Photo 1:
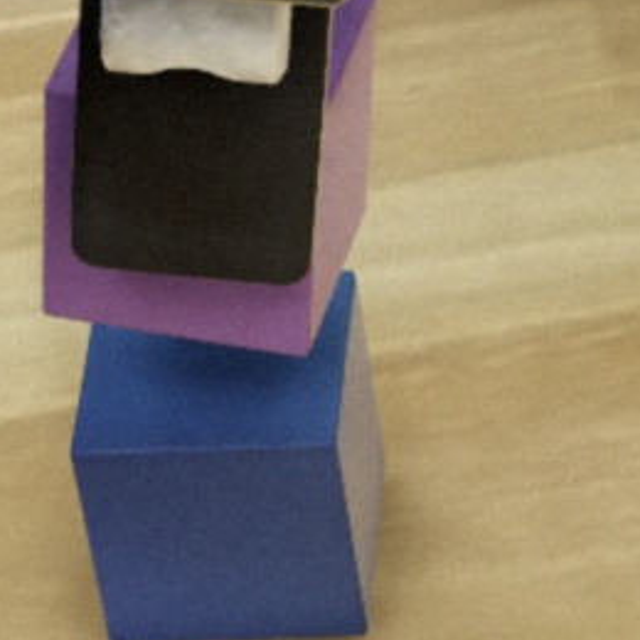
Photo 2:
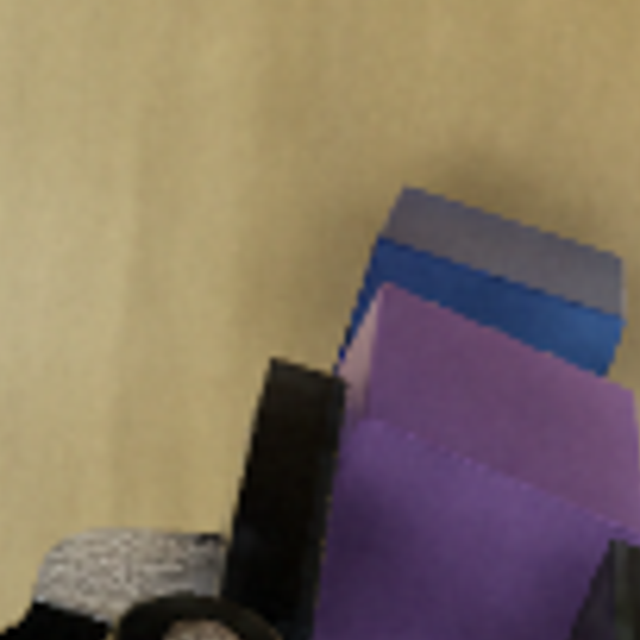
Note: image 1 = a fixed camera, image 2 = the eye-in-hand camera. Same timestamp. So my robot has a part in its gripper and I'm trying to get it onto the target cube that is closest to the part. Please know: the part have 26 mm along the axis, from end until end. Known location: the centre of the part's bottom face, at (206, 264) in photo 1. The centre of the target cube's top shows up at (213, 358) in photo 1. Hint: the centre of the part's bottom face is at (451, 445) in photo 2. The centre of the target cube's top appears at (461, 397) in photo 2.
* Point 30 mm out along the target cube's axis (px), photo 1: (168, 113)
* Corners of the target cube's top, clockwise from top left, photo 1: (96, 277), (357, 266), (336, 443), (66, 454)
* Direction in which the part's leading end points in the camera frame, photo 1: [-0.02, 0.82, 0.58]
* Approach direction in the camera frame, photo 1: [0.15, 0.76, 0.64]
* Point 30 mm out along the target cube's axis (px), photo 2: (434, 508)
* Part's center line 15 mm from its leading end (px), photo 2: (445, 532)
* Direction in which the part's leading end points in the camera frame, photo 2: [0.04, -0.48, 0.88]
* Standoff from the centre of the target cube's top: 0.0116 m
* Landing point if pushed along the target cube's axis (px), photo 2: (460, 406)
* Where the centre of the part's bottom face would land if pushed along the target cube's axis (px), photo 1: (223, 356)
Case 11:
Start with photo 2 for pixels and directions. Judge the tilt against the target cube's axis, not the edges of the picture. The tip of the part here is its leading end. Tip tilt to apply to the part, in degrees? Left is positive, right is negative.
-5.0°
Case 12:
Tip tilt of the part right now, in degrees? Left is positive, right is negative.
+5.0°
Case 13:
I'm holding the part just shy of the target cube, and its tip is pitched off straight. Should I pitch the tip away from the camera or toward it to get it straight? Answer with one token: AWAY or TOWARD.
AWAY
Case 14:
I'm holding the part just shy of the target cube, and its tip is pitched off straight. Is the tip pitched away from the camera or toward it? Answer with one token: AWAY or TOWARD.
TOWARD
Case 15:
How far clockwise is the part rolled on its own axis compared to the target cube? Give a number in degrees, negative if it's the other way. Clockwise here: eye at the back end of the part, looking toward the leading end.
7.8
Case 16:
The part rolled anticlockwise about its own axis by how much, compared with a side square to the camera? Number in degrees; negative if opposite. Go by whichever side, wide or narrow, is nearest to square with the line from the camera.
-22.6
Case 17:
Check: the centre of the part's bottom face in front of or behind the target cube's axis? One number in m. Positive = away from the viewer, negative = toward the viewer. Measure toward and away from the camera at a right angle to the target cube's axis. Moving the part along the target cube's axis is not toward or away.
0.0009
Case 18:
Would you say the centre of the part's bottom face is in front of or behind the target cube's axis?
Behind
